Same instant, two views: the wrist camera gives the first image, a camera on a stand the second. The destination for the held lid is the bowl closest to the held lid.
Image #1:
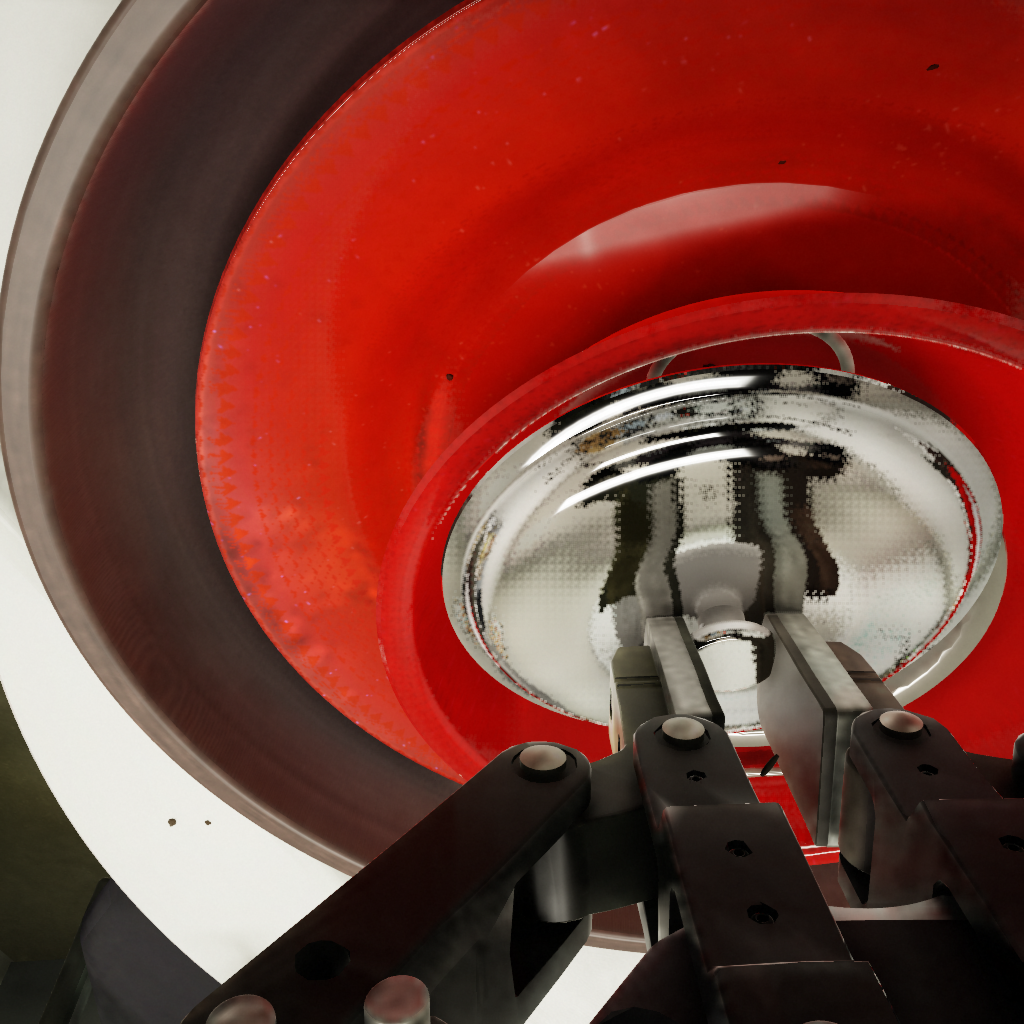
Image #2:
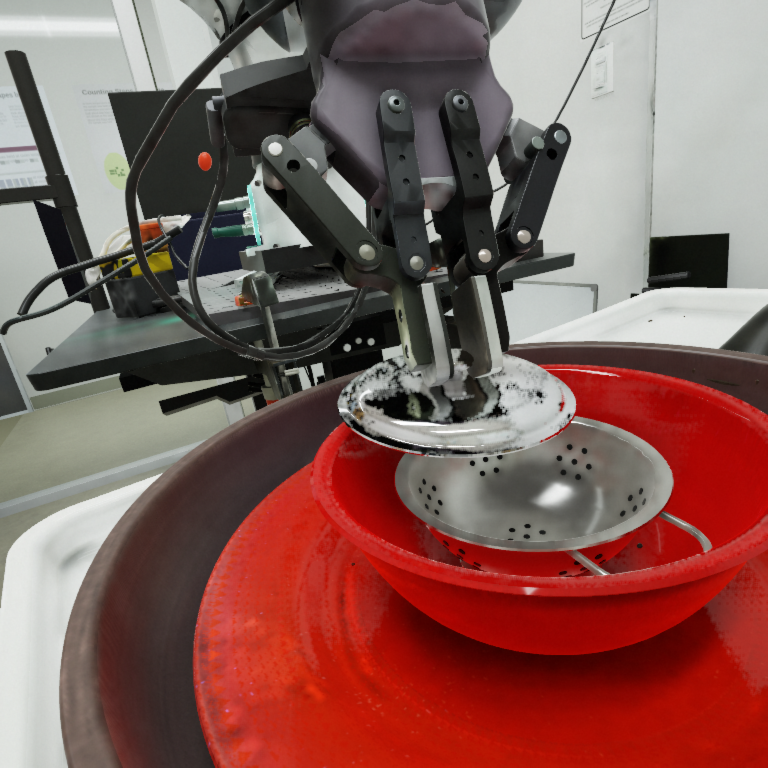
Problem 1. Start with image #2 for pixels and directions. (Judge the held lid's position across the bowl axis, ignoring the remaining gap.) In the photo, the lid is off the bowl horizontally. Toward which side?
The left side
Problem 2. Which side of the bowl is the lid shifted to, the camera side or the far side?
The far side, 20.7 mm.
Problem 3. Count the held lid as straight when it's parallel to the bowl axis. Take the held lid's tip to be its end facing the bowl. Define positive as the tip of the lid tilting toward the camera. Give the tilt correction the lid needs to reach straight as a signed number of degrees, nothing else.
4
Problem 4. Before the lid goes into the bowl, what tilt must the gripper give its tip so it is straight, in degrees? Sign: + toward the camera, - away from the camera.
+4°
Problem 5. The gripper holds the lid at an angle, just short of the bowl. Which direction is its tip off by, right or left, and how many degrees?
Left, 6 degrees
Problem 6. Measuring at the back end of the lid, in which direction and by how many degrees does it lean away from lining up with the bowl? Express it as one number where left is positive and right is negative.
-6°
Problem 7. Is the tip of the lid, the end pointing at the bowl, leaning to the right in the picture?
No
